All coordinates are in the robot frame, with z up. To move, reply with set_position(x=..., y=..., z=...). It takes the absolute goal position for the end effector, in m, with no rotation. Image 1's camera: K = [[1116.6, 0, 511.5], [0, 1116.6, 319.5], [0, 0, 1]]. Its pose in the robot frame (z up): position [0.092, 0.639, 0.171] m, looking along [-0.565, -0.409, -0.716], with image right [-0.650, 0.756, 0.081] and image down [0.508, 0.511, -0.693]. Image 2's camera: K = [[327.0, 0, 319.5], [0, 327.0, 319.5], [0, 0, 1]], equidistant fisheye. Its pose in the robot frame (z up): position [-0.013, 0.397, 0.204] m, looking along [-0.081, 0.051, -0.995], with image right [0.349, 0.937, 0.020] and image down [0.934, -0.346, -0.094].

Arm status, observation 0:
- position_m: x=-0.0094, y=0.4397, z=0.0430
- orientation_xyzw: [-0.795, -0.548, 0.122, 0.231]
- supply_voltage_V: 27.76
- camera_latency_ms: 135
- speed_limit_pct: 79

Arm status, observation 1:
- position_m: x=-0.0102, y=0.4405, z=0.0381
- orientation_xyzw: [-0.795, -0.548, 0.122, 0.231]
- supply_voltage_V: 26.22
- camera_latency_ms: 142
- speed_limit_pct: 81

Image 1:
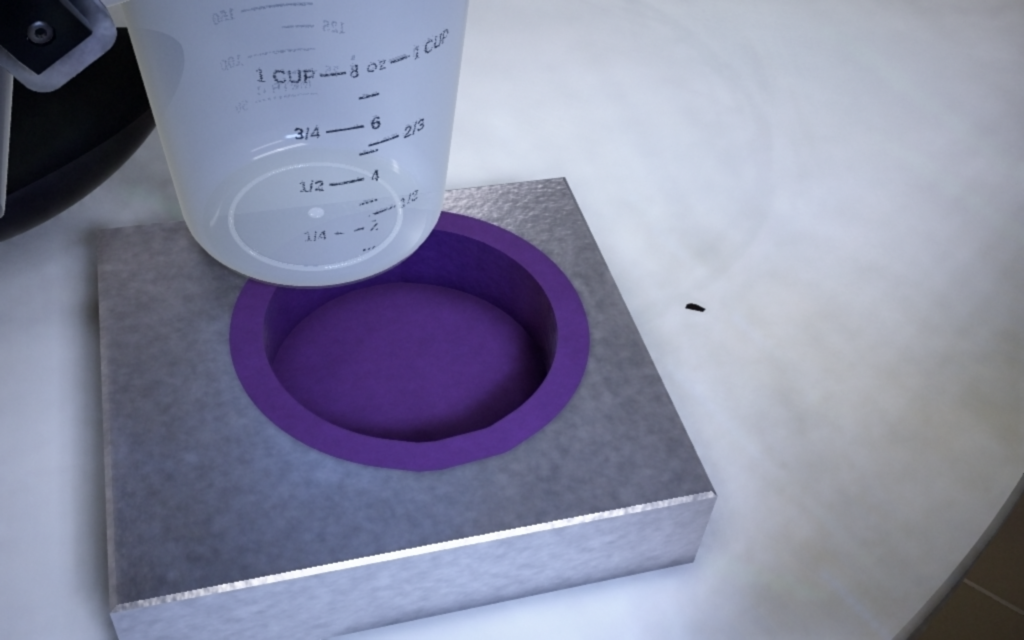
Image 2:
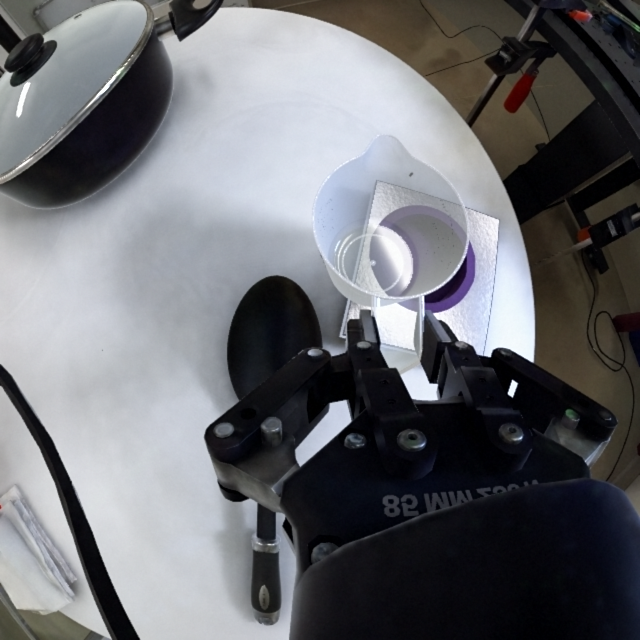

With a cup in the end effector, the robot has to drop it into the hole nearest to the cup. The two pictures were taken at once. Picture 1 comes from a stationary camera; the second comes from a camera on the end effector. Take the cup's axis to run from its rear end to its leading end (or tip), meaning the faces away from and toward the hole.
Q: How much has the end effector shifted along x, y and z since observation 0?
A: x=-0.0008, y=0.0008, z=-0.0049
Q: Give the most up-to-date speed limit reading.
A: 81%
